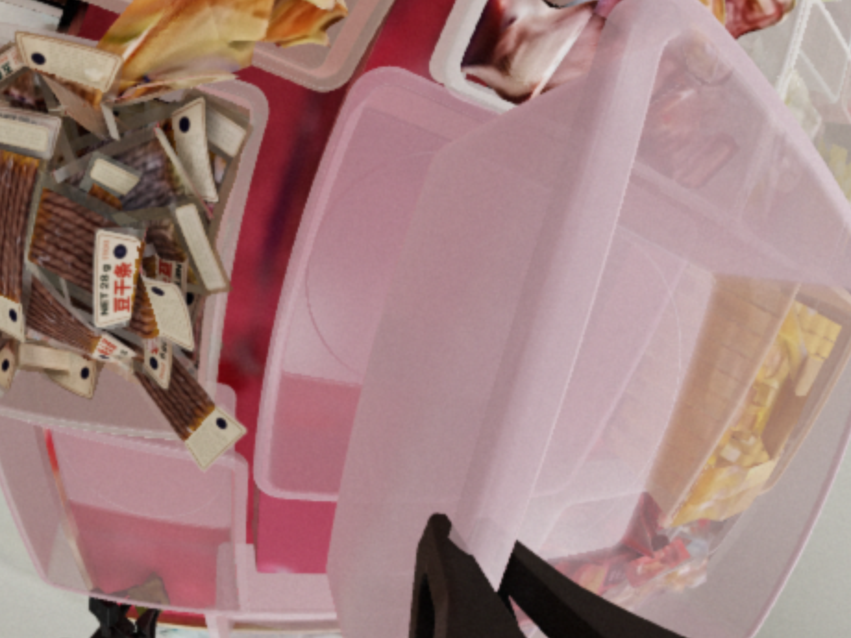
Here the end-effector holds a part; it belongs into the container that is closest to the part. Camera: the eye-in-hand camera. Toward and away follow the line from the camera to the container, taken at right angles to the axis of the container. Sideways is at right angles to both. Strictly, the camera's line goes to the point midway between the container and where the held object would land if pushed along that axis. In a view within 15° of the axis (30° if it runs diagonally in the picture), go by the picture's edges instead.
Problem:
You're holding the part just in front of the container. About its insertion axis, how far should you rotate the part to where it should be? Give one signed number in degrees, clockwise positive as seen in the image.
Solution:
-2°

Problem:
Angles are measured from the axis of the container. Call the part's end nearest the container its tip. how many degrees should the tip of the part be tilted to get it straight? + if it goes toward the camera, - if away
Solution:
+7°

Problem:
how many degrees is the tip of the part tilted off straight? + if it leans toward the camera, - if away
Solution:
-7°

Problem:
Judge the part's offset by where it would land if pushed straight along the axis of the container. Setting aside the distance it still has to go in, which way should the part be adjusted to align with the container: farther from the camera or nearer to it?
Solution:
Nearer

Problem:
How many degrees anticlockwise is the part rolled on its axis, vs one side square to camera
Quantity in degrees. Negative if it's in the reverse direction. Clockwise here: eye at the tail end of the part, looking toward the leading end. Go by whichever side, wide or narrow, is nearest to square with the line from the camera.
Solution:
20

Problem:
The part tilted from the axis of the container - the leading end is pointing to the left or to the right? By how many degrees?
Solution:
Left, 10 deg

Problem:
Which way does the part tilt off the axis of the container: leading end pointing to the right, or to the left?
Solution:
Left

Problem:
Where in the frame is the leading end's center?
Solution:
(558, 413)

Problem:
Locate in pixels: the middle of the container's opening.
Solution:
(495, 354)

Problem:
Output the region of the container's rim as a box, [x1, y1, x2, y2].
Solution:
[263, 76, 693, 489]

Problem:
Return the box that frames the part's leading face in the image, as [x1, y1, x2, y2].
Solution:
[324, 136, 716, 579]

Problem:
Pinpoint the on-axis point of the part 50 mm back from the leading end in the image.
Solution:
(611, 446)

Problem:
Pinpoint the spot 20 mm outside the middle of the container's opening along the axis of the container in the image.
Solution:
(507, 368)

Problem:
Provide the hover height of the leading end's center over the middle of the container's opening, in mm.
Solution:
62 mm

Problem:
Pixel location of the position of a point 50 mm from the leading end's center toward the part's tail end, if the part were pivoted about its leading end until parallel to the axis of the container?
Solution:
(604, 462)
